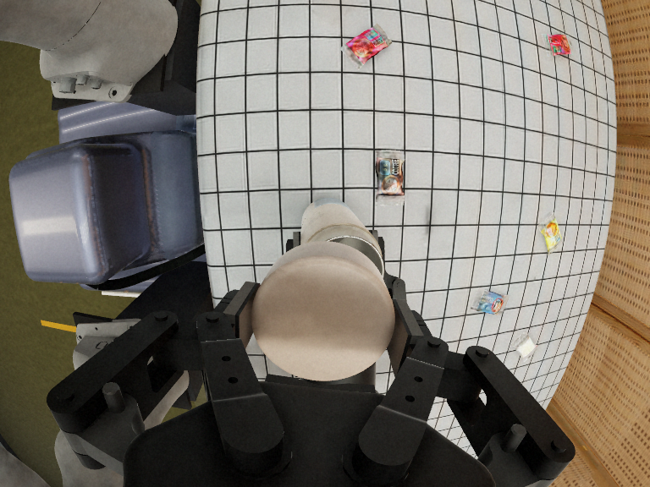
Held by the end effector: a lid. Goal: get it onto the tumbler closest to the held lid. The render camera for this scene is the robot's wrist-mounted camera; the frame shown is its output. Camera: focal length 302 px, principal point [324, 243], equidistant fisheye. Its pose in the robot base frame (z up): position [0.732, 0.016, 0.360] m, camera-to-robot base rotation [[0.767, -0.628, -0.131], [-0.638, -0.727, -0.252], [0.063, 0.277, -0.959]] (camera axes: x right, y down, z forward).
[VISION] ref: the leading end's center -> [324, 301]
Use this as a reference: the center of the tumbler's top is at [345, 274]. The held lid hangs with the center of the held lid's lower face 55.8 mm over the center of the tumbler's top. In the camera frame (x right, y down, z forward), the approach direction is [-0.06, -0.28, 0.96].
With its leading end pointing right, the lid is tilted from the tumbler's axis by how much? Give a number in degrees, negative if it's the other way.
5
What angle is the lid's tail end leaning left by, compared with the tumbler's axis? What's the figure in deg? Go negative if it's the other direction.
5
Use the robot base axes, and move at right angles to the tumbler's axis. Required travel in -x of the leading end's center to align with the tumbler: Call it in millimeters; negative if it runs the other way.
-9
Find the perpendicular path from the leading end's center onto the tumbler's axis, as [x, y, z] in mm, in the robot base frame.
[8.8, -17.7, 0.0]
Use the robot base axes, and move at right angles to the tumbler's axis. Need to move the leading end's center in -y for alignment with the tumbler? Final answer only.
Yes
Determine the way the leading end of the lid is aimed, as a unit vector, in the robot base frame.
[0.05, -0.08, -1.00]
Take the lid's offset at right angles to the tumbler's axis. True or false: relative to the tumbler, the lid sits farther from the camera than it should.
False
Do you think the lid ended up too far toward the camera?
Yes
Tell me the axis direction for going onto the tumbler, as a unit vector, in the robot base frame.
[0.00, 0.00, -1.00]
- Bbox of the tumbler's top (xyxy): [304, 234, 384, 310]
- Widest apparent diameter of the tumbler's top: 81 px
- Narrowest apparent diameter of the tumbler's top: 74 px
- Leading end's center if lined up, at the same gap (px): [358, 313]
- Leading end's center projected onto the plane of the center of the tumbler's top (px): [319, 264]
